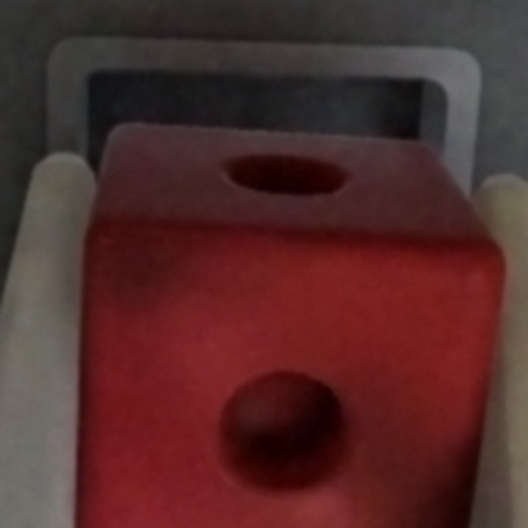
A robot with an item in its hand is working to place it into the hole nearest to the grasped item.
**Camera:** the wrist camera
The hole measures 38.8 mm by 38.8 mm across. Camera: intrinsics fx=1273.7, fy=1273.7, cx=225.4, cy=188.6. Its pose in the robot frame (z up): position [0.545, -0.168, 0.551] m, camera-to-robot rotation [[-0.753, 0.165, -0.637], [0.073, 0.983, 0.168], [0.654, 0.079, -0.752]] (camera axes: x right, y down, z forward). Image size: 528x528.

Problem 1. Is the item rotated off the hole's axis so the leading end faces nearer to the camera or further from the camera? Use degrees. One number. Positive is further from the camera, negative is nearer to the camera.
-1
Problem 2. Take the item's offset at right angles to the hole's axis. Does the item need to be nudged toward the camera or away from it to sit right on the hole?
Toward it
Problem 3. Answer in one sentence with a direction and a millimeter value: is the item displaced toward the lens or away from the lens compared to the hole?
It is displaced 3.2 mm away from the lens.
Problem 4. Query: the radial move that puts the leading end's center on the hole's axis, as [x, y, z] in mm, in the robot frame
[0.3, -3.1, 0.2]
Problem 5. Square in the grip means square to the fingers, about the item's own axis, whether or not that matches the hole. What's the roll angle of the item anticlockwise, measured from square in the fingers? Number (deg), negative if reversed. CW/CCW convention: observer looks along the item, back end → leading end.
-1
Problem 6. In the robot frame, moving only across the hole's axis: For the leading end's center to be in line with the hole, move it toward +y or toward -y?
-y
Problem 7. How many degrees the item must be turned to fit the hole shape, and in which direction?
2° counterclockwise
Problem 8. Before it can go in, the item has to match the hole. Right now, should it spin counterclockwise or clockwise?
counterclockwise
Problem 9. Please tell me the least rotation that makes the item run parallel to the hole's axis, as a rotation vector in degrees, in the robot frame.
[1, 0, -1]
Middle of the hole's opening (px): [257, 249]
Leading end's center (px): [260, 280]
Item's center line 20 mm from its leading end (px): [272, 359]
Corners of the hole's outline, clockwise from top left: [78, 67], [450, 79], [420, 415], [76, 409]
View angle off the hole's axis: 19°
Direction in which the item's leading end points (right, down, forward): [-0.03, -0.30, 0.95]
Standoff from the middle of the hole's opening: 1.0 mm
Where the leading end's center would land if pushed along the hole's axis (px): [260, 276]
